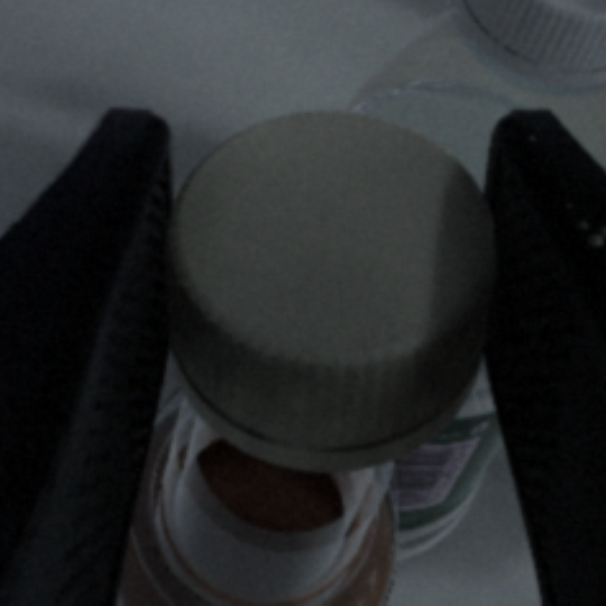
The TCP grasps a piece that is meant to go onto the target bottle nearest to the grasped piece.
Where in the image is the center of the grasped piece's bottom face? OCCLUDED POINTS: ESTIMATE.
(327,324)
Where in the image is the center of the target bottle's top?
(286,437)
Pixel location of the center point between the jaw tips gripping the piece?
(330,180)
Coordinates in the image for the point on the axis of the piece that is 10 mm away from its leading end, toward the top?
(330,260)
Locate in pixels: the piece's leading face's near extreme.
(276,464)
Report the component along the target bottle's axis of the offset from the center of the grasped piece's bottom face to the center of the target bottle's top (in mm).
24 mm
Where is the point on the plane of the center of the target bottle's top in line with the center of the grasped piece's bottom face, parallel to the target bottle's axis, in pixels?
(288,435)
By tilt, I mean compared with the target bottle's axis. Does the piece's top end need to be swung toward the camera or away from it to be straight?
The top end needs to be swung toward the camera.
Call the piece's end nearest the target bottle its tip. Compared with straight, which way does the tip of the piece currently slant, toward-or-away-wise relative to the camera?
Toward the camera
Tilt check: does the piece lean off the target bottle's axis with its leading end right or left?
Right
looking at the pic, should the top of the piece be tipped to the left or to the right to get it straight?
right
